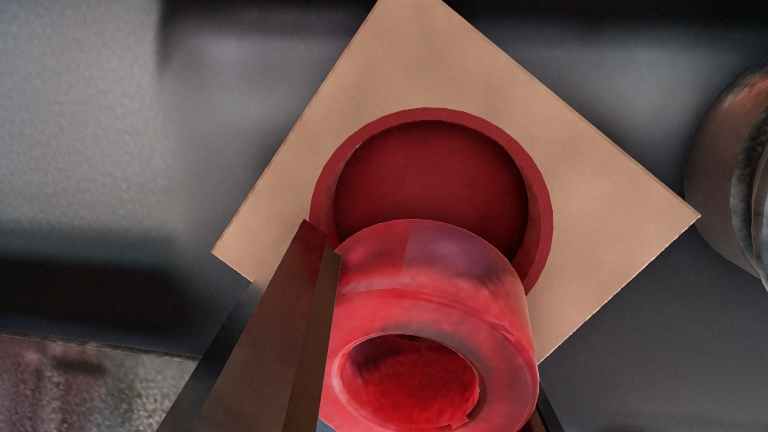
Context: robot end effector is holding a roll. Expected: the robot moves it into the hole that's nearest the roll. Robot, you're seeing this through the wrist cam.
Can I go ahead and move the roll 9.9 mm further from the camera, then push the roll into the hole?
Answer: No. That move goes the wrong way. Swing the roll's tail end 2.3° to the right and 14.5° nearer to the camera, pivoting on its leading end. Move the roll 9.9 mm nearer to the camera. Then guide it straight in.
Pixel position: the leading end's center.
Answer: [419, 303]
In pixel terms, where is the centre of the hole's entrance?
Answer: [427, 231]
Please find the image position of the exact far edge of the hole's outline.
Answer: [419, 328]
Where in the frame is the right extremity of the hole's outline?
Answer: [539, 241]
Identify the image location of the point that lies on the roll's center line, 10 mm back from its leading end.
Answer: [412, 354]
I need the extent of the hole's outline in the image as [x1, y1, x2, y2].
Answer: [320, 120, 540, 328]
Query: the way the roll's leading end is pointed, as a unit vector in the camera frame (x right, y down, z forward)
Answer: [0.16, -0.51, 0.84]
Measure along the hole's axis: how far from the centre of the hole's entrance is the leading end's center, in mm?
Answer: 4.7 mm
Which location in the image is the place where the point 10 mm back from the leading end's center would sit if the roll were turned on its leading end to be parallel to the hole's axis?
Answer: [416, 339]
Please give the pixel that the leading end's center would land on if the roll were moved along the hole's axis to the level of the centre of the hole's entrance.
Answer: [420, 289]
